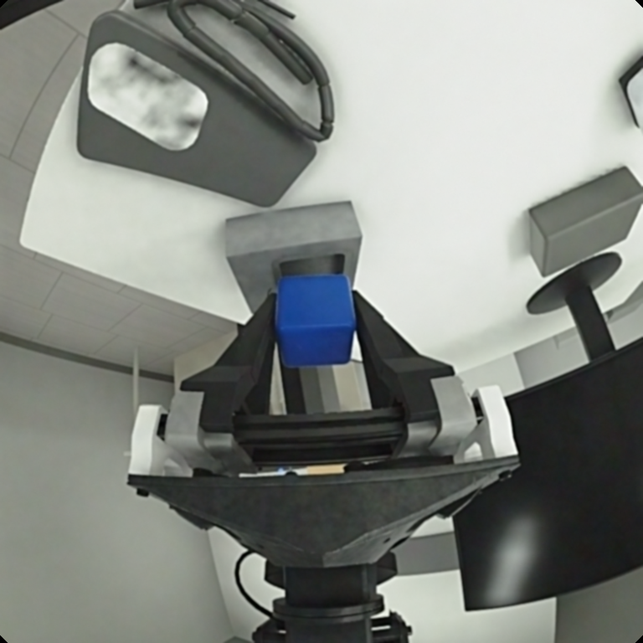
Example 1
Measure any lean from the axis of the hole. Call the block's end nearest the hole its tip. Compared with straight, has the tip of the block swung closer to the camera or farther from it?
farther
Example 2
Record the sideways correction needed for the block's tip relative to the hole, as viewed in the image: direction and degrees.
Left, 6°
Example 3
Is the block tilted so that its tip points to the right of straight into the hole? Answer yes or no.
yes
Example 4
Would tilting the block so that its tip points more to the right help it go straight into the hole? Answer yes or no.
no
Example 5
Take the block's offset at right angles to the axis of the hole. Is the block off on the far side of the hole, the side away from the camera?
No
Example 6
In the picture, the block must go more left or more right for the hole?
More right
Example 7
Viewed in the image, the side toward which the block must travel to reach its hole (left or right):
Right
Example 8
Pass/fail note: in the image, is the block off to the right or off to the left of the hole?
Off to the left
